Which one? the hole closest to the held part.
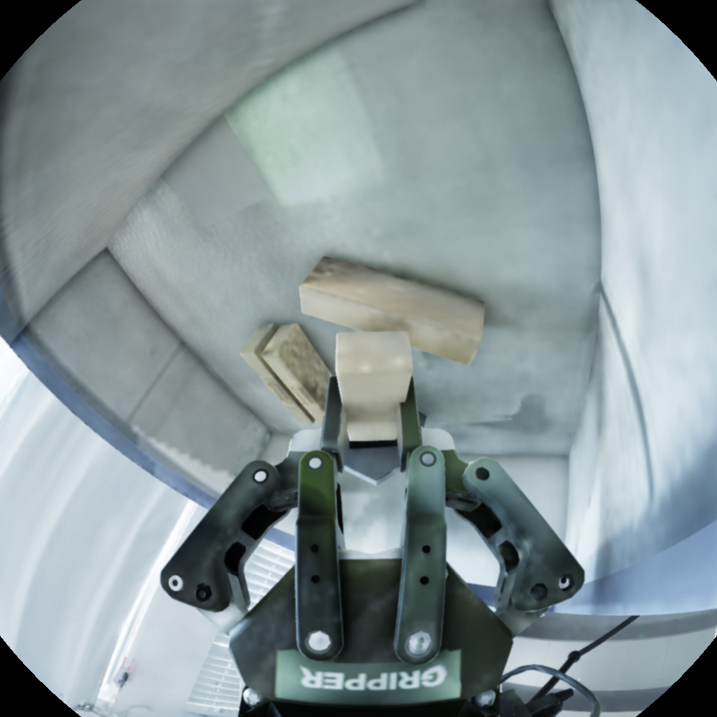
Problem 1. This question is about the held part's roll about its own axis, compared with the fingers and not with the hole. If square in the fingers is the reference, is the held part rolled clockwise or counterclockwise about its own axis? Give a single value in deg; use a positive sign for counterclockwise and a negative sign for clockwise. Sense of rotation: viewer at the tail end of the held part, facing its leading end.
1

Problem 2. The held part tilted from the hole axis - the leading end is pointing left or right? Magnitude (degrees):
0°

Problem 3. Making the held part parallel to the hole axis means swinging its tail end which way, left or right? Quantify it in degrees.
0°

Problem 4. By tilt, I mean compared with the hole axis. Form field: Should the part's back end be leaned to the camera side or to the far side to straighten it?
The back end should be leaned 4° to the camera side.

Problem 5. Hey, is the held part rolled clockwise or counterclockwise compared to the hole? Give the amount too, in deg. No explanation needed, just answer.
Clockwise, 2°

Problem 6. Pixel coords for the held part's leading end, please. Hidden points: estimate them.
[372, 427]

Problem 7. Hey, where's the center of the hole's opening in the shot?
[373, 429]

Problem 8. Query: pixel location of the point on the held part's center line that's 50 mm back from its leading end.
[370, 385]

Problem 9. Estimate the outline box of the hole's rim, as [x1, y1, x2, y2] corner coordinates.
[345, 410, 402, 449]

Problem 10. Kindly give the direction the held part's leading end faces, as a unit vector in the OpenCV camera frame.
[0.06, 0.53, 0.85]

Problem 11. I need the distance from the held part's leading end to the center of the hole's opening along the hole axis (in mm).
5 mm

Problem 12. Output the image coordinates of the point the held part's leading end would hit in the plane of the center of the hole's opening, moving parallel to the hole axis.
[372, 430]

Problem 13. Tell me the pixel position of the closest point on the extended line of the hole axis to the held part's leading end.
[372, 427]
